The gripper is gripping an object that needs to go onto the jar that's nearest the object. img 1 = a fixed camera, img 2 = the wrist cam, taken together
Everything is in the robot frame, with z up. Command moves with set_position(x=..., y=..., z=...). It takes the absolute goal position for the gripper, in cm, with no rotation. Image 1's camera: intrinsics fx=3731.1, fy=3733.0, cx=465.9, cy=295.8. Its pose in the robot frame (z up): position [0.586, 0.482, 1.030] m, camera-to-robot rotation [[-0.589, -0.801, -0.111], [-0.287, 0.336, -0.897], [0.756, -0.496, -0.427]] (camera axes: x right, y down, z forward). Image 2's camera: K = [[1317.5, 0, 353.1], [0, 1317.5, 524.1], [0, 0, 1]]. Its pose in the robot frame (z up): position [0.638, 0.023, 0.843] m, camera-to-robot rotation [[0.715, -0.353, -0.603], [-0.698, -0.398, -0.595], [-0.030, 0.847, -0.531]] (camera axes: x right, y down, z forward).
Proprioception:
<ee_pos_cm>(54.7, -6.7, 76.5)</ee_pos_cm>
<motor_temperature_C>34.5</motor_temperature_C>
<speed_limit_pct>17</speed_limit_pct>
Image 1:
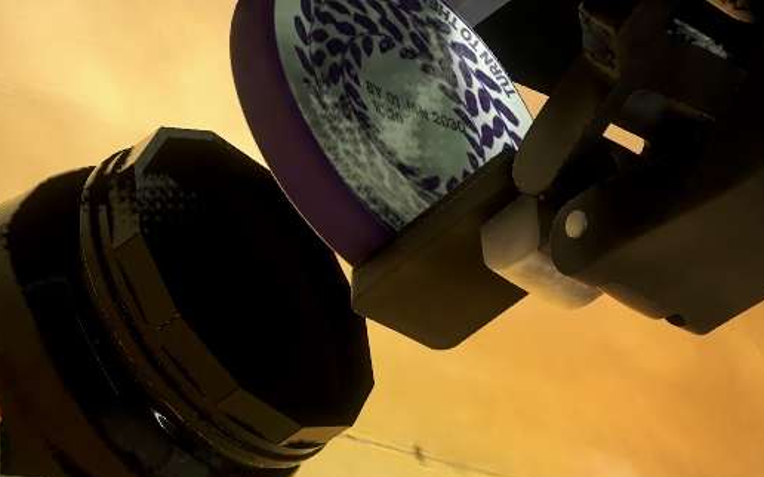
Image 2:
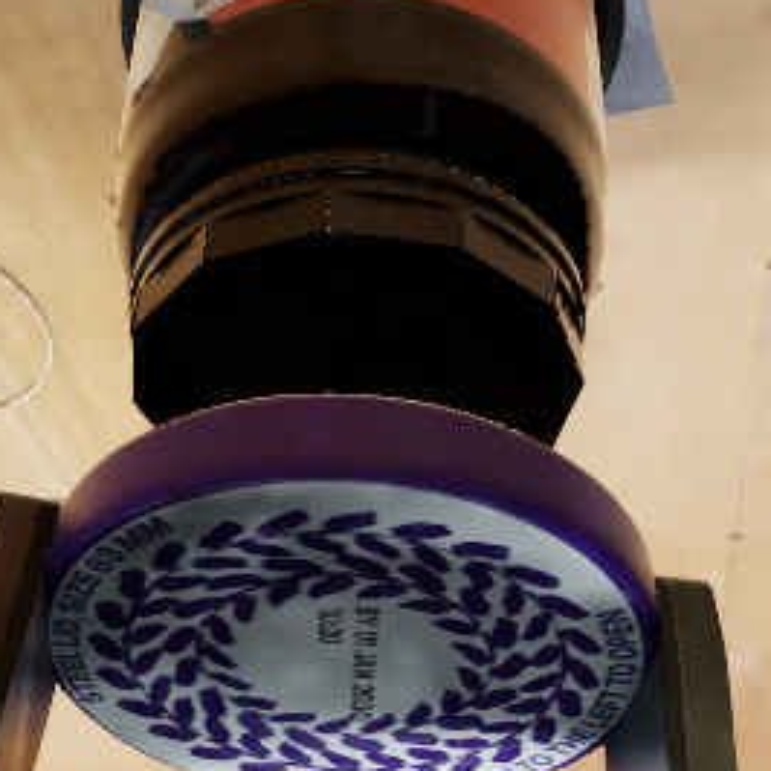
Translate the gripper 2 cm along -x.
set_position(x=52.7, y=-6.7, z=76.5)
